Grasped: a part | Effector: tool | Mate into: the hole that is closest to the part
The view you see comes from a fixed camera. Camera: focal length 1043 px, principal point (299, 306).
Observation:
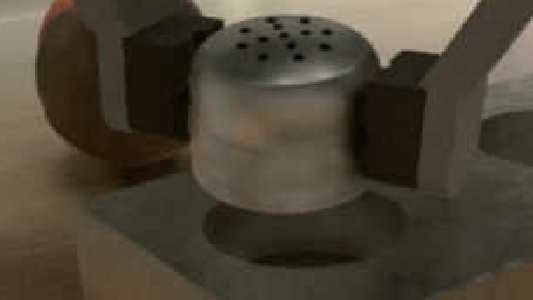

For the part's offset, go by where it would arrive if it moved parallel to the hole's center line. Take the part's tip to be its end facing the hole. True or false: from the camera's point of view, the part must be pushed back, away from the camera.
False

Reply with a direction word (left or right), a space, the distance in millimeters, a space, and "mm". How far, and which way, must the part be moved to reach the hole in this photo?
right 2.6 mm

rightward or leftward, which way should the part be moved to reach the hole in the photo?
rightward

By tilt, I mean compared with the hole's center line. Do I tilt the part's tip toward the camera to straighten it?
Yes.

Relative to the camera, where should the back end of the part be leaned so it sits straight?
Away from the camera

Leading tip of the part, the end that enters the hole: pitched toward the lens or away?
Away
